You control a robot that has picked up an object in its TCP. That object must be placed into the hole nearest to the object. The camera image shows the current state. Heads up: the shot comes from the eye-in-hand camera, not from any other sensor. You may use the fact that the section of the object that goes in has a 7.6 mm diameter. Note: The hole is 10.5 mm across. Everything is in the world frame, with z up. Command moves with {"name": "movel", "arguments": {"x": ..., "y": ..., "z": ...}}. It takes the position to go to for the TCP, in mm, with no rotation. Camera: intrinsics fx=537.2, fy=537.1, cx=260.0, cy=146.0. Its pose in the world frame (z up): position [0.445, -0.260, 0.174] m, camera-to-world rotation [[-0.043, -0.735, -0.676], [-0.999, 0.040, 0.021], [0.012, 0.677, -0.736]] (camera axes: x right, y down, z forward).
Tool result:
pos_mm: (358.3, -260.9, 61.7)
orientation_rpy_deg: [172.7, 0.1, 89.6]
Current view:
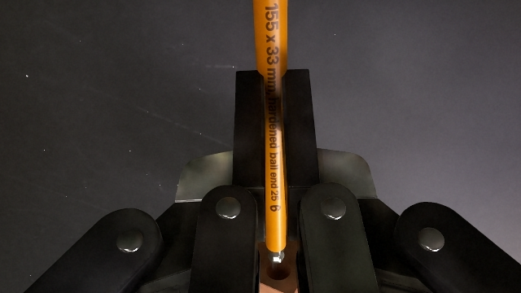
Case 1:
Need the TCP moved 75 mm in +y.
{"name": "movel", "arguments": {"x": 358.3, "y": -185.9, "z": 61.7}}

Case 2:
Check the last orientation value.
[172.7, 0.1, 89.6]
